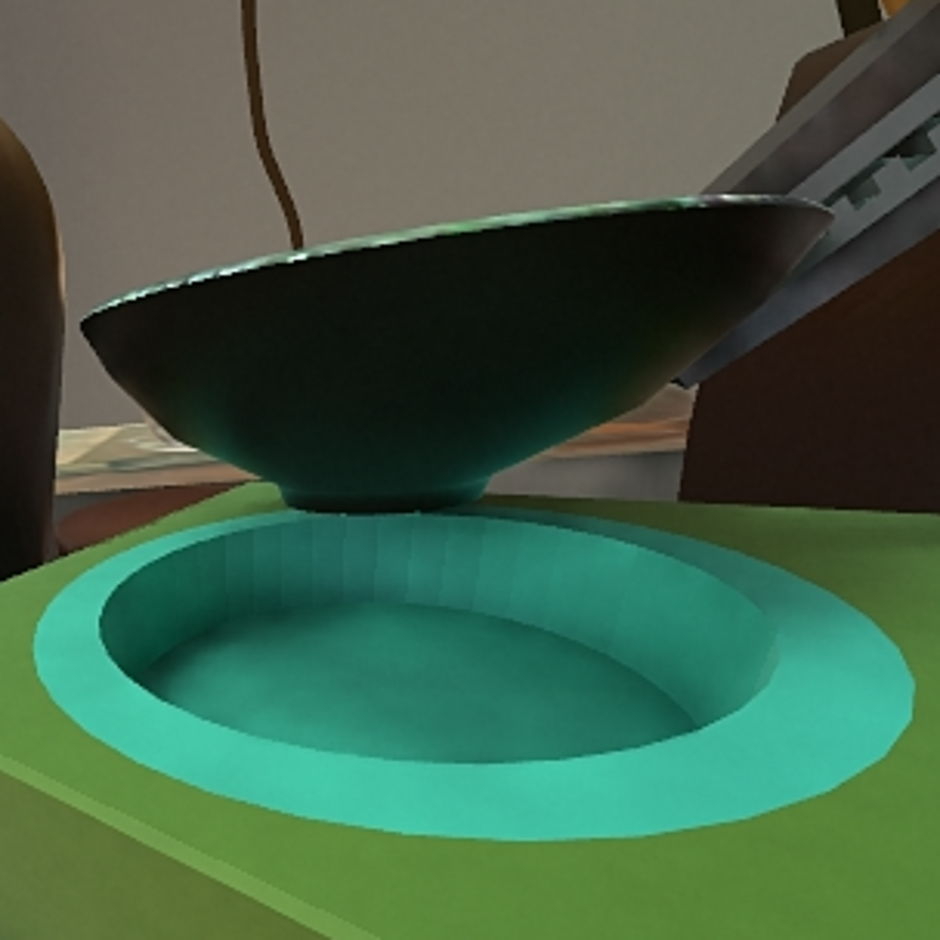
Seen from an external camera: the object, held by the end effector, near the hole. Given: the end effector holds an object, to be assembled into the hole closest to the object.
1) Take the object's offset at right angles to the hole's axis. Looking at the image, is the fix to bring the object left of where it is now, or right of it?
The fix is to bring it right.
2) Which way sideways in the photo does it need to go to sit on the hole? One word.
right
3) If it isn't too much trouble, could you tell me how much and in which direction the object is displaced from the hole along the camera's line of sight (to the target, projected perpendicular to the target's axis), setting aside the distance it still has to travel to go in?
24 mm away from the camera
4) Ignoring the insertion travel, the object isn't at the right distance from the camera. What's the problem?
It's too far from the camera.
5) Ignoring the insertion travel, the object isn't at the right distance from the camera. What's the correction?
Bring it closer to the camera.
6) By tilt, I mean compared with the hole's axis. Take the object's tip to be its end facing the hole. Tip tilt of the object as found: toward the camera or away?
As found, the tip is tilted 3° toward the camera.
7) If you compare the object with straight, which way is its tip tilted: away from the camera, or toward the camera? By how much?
Toward the camera, 3 degrees
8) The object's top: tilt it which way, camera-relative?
Toward the camera.
